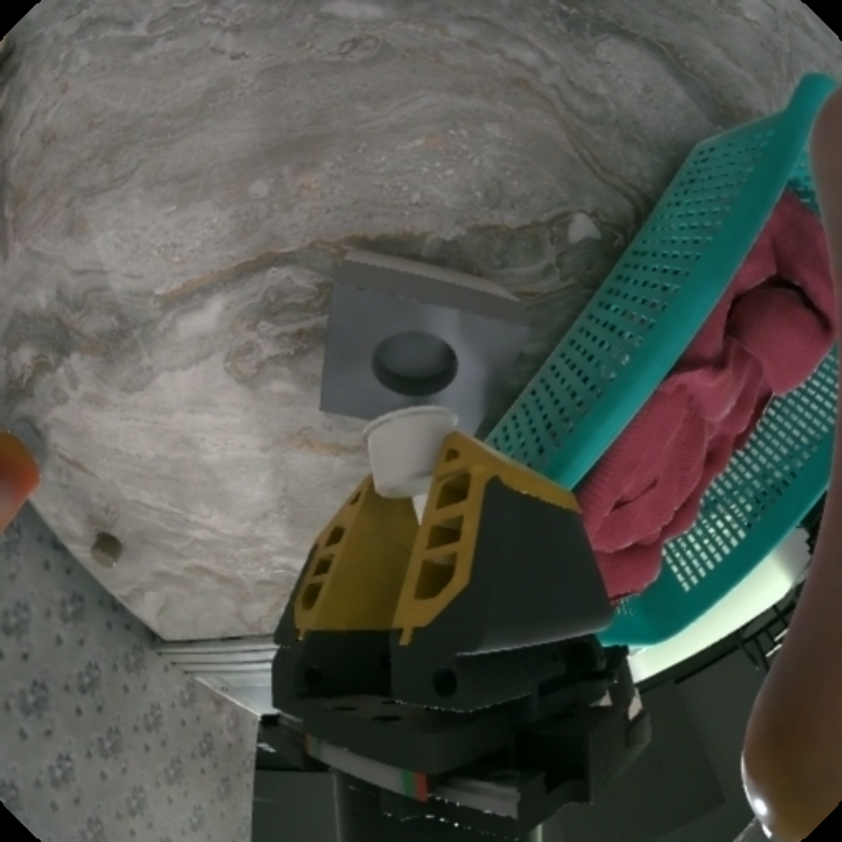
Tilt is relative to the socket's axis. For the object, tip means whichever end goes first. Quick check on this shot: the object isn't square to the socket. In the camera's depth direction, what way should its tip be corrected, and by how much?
Away from the camera, 19°
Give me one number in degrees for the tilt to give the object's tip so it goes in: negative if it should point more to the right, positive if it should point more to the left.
-15°
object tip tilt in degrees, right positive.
-15
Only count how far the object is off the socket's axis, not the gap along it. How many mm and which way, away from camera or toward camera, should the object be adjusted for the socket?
7 mm away from the camera.
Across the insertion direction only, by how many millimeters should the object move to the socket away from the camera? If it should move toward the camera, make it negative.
+7 mm
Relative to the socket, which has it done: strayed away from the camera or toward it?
toward
